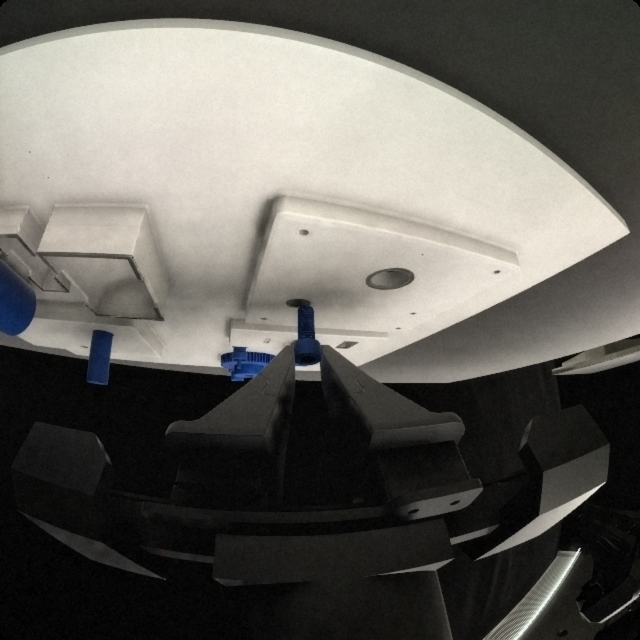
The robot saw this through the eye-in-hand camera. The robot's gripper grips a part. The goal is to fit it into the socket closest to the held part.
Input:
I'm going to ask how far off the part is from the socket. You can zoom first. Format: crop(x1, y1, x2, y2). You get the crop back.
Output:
crop(260, 290, 360, 390)
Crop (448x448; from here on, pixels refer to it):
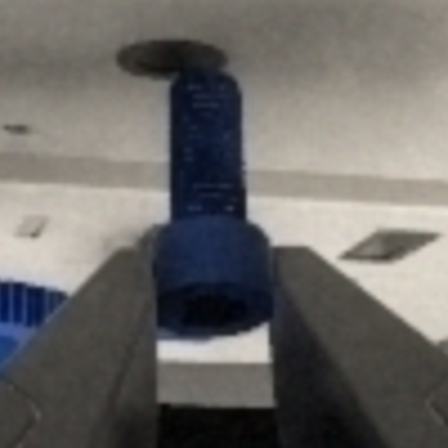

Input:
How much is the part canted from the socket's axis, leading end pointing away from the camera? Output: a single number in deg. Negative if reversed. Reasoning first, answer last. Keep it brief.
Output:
If it were straight, the part would be seen about 70° from end-on
It's seen about 53° from end-on
Its tail end leans 70 - 53 = 17° closer to the camera, so its leading end points farther from the camera
Answer: 17

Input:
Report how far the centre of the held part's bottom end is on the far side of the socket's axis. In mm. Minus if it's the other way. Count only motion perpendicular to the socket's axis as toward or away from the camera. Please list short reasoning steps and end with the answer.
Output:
Leading end at (204, 89), socket at (171, 60)
Gap along the axis ≈ 3.5 mm
Pushed straight in, it lands at (204, 60)
Its miss has a component of 0.3 px farther from the camera
Scale that way ≈ 3.21 px/mm
Offset = 0.3 / 3.21 = 0.1 mm
Answer: 0.1
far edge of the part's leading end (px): (204, 111)
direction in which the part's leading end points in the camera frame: [-0.06, -0.82, 0.57]
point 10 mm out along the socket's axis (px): (172, 144)
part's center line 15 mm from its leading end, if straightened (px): (206, 218)
